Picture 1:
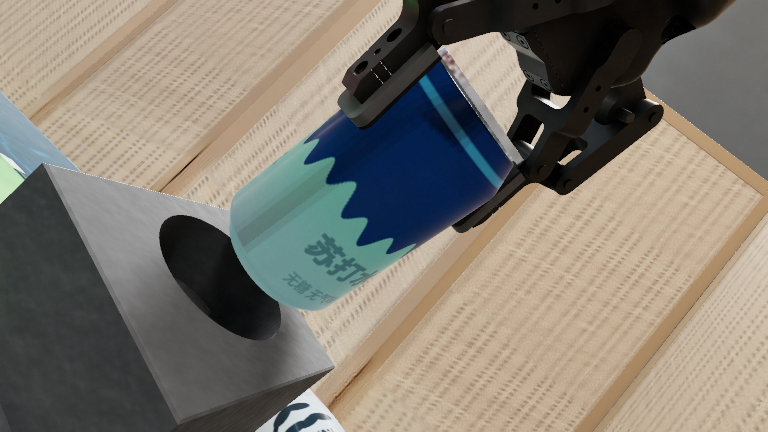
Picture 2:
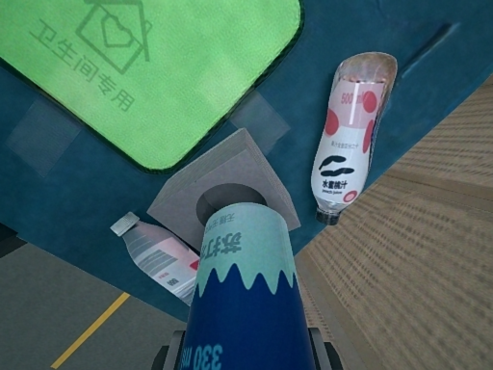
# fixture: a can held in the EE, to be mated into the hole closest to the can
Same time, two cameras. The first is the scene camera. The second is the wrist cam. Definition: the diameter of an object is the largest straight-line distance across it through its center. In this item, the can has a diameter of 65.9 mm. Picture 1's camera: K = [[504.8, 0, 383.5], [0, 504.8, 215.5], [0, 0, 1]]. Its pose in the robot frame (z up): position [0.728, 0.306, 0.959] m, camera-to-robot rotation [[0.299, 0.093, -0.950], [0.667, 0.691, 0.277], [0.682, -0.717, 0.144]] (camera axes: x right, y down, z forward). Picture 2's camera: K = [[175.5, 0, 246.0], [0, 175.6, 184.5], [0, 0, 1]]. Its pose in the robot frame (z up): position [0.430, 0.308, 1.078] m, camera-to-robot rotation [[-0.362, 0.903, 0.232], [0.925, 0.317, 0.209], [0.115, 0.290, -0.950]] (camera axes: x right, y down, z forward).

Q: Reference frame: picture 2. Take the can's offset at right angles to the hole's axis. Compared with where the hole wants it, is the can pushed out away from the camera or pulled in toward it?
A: Pulled in
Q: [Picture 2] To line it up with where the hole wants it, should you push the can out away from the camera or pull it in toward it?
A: Push out
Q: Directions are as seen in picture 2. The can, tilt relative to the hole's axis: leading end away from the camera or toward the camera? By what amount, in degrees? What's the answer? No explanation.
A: Toward, 9.0 degrees
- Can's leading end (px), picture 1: [273, 256]
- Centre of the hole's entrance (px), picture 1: [225, 275]
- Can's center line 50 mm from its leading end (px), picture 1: [357, 195]
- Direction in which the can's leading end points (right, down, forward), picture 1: [-0.79, 0.55, 0.28]
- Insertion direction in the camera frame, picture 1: [-0.76, 0.64, 0.15]
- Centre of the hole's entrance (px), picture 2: [232, 213]
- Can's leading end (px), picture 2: [246, 222]
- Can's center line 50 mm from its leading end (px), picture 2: [246, 287]
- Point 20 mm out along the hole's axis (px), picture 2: [231, 229]
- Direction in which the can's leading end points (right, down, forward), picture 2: [-0.01, -0.68, 0.73]
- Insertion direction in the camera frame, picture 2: [-0.02, -0.56, 0.83]
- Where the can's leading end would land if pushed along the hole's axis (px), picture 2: [245, 208]
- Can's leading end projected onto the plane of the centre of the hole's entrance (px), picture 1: [245, 280]
